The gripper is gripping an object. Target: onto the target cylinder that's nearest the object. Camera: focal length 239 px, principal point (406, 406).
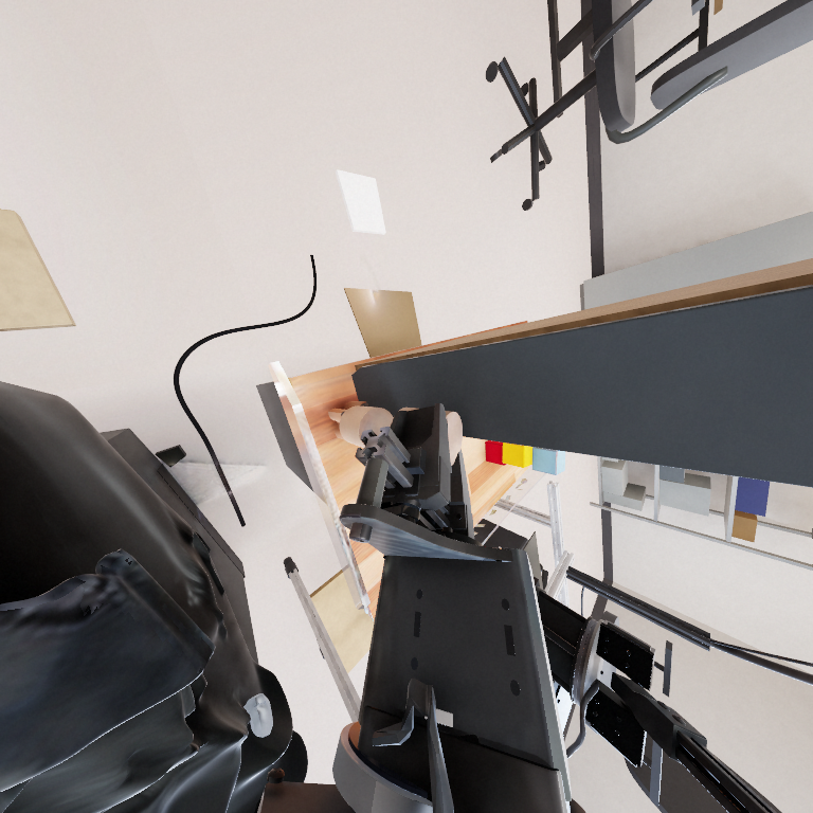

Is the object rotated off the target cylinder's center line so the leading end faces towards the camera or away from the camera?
Towards
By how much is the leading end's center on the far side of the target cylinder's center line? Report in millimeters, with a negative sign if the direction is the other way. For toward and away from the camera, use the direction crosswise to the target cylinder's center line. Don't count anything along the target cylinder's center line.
0
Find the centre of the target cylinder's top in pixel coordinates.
(378, 429)
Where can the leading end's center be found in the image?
(404, 431)
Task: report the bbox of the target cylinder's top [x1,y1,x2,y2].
[358, 407, 395, 450]
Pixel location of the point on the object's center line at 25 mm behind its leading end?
(443, 438)
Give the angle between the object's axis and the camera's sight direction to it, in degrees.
55°
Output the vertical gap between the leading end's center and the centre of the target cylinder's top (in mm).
28 mm
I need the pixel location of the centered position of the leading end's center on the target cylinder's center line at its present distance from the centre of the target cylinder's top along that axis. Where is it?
(403, 434)
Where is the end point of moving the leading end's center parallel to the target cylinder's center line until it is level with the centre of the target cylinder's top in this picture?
(378, 426)
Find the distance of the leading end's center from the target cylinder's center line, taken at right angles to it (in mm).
2 mm
